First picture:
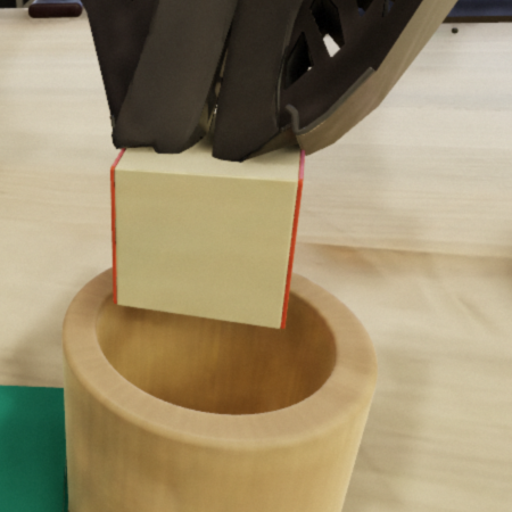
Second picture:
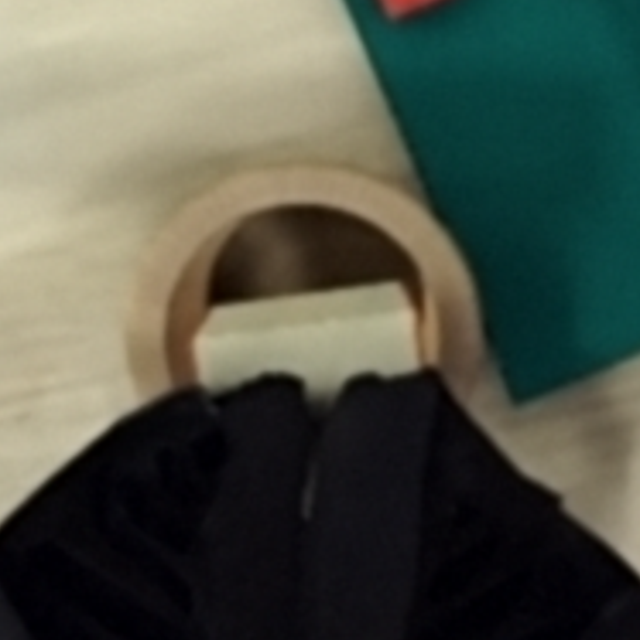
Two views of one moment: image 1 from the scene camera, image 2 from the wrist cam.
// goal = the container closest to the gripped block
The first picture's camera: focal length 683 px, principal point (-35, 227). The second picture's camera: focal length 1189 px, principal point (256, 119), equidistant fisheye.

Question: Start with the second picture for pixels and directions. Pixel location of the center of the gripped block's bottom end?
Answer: (318, 384)
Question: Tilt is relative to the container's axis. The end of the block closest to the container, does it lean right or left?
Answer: It leans left.
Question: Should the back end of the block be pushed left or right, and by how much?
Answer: Left, 2°
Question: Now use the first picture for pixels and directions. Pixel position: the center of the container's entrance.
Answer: (210, 328)
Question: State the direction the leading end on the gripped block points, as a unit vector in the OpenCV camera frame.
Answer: [0.12, 0.87, 0.47]
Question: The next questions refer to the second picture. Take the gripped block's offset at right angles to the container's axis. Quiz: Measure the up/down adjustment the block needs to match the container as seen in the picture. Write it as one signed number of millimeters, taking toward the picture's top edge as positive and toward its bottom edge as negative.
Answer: +5.8 mm
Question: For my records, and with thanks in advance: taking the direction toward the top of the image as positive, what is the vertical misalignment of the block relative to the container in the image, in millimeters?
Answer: -5.8 mm
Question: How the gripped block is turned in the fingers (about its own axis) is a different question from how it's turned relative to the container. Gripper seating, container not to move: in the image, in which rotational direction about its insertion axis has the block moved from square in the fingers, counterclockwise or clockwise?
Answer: Counterclockwise
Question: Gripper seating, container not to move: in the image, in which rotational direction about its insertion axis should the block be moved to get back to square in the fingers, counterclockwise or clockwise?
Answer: Clockwise
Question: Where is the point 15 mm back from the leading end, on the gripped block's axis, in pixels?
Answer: (318, 407)
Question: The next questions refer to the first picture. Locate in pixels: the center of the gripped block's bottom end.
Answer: (205, 275)
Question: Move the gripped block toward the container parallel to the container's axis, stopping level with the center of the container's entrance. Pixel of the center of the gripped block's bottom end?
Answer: (202, 308)
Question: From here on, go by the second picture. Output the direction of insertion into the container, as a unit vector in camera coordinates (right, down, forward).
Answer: [0.09, 0.03, 1.00]
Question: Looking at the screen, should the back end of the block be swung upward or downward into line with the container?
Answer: upward
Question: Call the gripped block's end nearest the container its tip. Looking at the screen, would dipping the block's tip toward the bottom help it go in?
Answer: Yes
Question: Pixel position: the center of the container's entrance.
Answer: (301, 340)
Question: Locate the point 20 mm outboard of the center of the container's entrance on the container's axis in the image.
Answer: (293, 361)
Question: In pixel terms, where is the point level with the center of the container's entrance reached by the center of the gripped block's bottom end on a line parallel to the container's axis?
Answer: (321, 375)
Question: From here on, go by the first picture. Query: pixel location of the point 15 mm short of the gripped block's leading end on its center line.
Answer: (209, 208)
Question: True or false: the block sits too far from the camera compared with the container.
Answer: True
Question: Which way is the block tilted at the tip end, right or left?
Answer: Right
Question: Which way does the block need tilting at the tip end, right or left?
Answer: Left
